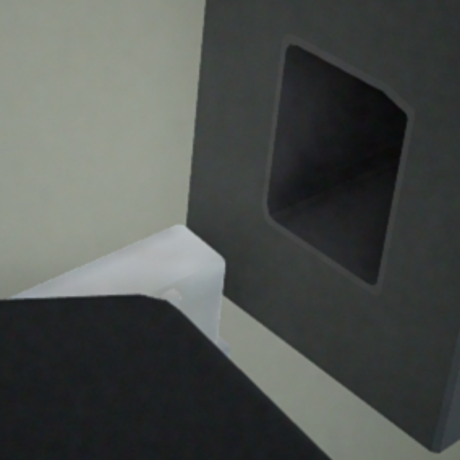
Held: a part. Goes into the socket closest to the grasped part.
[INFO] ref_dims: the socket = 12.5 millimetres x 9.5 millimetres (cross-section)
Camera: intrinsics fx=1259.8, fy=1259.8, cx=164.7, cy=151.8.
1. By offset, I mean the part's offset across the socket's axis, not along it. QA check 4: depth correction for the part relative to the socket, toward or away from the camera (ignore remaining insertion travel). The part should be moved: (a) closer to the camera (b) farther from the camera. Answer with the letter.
a
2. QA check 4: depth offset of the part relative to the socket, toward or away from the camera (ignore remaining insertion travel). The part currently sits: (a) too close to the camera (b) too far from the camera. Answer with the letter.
b
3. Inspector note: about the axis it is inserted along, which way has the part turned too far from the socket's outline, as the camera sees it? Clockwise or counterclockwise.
clockwise
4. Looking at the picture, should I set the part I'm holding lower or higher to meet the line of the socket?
higher
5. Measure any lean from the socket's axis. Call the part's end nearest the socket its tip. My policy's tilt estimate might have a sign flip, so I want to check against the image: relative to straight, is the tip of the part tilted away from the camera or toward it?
The tip is tilted toward the camera.
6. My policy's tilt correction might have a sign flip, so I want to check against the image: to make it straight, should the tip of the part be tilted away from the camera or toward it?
The tip should be tilted away from the camera.
